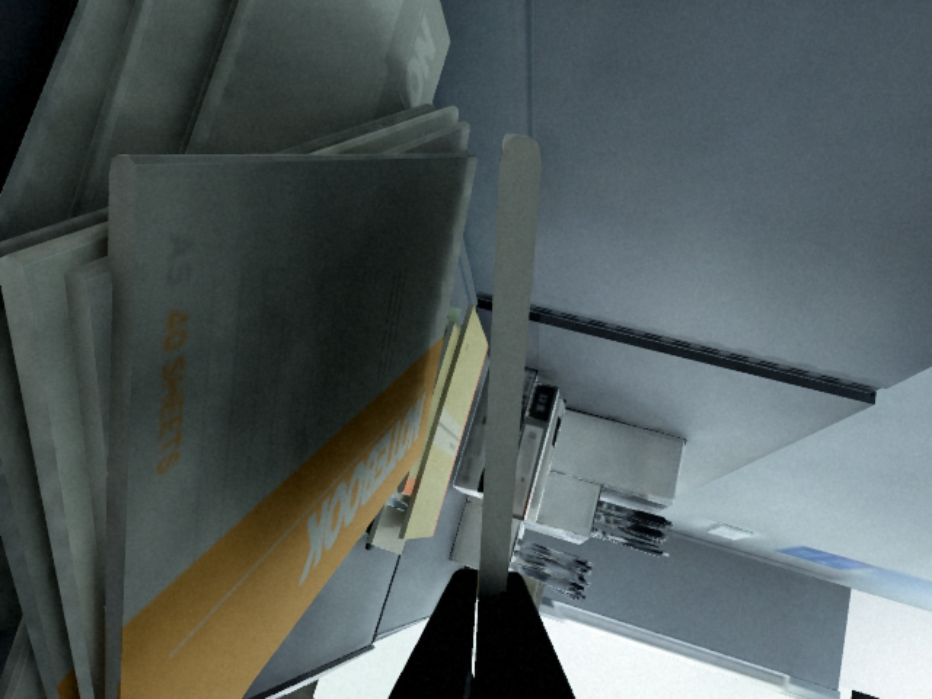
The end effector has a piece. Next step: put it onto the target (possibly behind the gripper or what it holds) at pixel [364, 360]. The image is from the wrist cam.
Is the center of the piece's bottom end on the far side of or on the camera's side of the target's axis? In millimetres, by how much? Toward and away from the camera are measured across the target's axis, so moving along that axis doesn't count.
Camera's side, 6 mm

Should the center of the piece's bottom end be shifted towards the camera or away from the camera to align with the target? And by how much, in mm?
Away, 6 mm

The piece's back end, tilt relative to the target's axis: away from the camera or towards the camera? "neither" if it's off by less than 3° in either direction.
Away

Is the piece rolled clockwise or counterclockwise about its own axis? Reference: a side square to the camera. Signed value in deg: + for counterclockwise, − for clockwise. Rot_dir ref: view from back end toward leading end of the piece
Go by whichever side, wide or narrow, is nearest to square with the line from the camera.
21

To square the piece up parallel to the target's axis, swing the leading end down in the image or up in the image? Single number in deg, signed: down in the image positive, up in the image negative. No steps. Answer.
-12

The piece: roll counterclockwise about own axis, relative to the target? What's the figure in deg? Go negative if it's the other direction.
0

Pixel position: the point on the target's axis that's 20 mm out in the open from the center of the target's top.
x=428, y=377

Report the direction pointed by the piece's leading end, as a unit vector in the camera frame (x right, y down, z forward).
[-1.00, -0.05, 0.04]

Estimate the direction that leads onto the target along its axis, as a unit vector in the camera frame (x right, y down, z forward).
[-0.95, -0.24, 0.18]

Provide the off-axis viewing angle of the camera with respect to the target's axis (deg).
72°

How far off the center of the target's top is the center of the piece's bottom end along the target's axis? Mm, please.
39 mm

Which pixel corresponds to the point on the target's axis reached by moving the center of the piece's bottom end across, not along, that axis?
x=492, y=394

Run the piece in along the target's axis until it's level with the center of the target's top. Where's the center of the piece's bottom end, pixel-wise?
x=358, y=359

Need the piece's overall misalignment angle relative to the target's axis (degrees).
14°
